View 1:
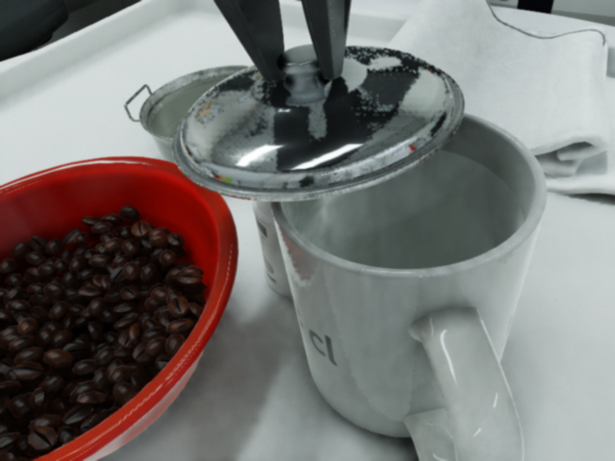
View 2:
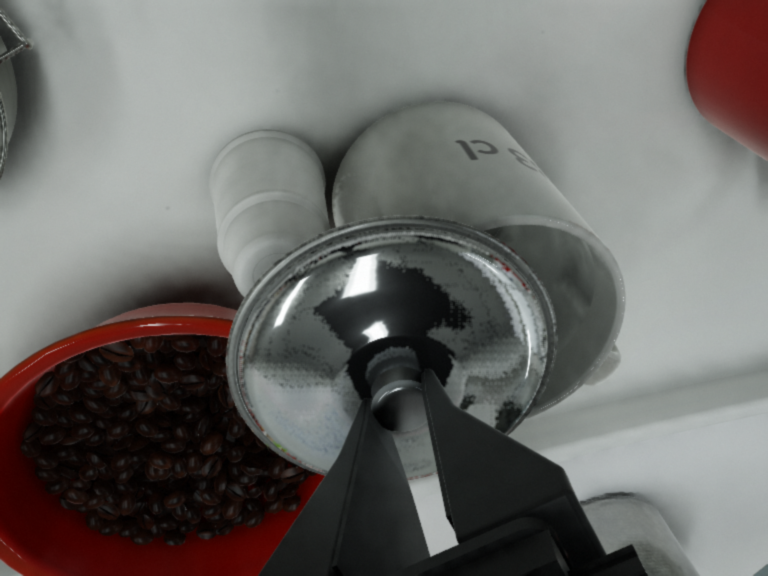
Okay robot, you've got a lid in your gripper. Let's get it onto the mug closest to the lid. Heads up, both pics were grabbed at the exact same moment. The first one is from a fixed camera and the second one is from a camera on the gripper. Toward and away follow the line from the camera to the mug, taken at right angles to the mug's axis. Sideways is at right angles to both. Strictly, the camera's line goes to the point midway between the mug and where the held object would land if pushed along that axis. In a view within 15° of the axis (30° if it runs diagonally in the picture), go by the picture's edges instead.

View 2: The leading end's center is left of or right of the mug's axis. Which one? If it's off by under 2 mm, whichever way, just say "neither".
Left
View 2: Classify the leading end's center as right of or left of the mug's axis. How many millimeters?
32.7 mm left
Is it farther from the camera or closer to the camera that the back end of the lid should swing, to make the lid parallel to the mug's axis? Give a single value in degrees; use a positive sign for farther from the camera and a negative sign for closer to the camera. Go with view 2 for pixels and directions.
2
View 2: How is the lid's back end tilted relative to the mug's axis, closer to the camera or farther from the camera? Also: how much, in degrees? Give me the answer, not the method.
2 degrees closer
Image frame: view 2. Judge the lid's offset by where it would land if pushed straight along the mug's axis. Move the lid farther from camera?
Yes
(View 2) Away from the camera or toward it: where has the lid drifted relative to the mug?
Toward it
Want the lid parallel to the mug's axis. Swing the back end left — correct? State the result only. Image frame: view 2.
No
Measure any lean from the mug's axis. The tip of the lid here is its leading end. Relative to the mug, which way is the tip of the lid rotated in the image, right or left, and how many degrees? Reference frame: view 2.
Right, 4 degrees
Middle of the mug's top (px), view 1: (402, 171)
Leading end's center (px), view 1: (313, 115)
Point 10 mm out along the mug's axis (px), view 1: (403, 144)
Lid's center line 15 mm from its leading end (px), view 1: (306, 71)
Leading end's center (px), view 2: (394, 361)
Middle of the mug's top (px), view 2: (502, 333)
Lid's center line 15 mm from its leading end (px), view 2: (401, 396)
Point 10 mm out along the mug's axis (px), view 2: (514, 353)
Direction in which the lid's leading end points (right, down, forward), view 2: [-0.11, -0.53, 0.84]
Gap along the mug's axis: 7.9 mm
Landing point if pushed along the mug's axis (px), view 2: (389, 345)
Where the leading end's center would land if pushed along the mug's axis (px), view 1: (316, 135)
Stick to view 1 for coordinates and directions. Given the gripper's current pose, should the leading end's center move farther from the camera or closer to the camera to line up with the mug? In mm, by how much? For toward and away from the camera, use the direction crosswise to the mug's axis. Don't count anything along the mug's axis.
23.0 mm closer
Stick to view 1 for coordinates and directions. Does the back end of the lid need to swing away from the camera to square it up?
No
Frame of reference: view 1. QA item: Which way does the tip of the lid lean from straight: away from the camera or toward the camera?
The tip leans 3° toward the camera.
